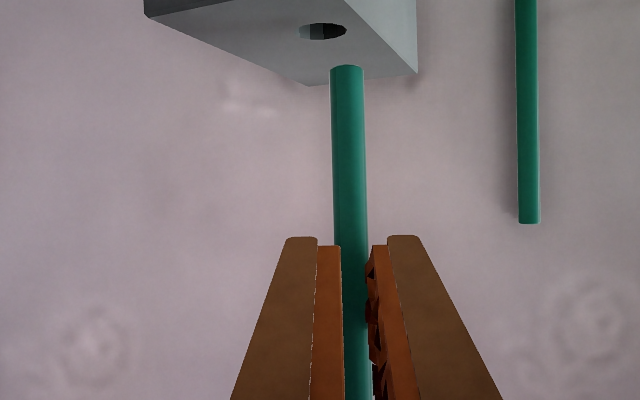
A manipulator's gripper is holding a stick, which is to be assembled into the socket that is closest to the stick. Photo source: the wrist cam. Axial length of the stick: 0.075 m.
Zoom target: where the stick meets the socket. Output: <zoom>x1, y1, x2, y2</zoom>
<zoom>160, 0, 490, 330</zoom>
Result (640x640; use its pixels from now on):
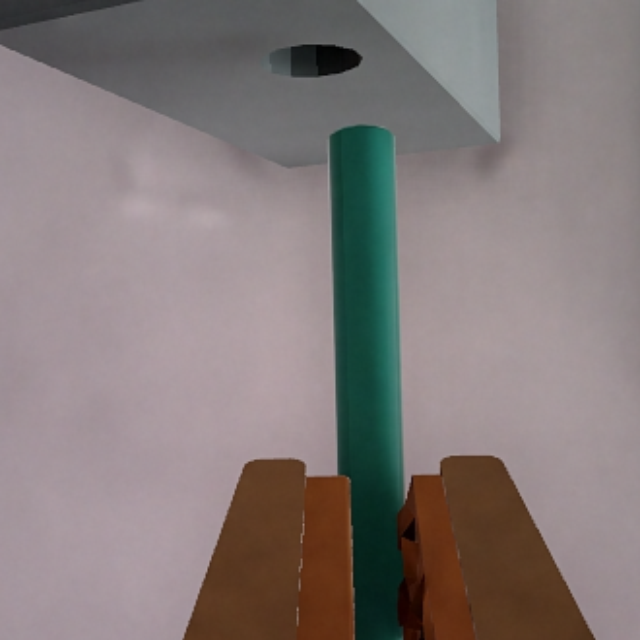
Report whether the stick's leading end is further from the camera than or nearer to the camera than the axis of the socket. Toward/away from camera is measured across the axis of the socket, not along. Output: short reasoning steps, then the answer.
Leading end at [360, 133], socket at [311, 61]
Gap along the axis ≈ 7.9 mm
Pushed straight in, it lands at [357, 25]
Its miss has a component of 33.4 px nearer to the camera
Scale that way ≈ 4.21 px/mm
Offset = 33.4 / 4.21 = 7.9 mm
So: Nearer
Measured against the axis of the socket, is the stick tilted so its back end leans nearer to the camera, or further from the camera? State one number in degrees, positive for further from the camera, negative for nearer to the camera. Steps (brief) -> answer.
Leading end at [360, 133]
30 mm back along its center line: [372, 536]
If it were straight, that would be at [374, 532]
The difference has a component of 4.7 px nearer to the camera
At about 2.55 px/mm, that's 4.7 / 2.55 = 1.8 mm
Its back end leans asin(1.8 / 30) = 3° that way, so its leading end points further from the camera
So: -3
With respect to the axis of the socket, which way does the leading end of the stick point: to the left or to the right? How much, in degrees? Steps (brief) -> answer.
Leading end at [360, 133]
30 mm back along its center line: [372, 536]
If it were straight, that would be at [374, 532]
The difference has a component of 3.0 px to the left
At about 13.39 px/mm, that's 3.0 / 13.39 = 0.2 mm
Its back end leans asin(0.2 / 30) = 0° that way
So: 0°
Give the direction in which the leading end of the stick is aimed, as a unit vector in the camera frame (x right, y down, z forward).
[-0.03, -1.00, 0.03]
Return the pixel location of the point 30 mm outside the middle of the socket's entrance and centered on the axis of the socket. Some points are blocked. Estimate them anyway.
[323, 422]
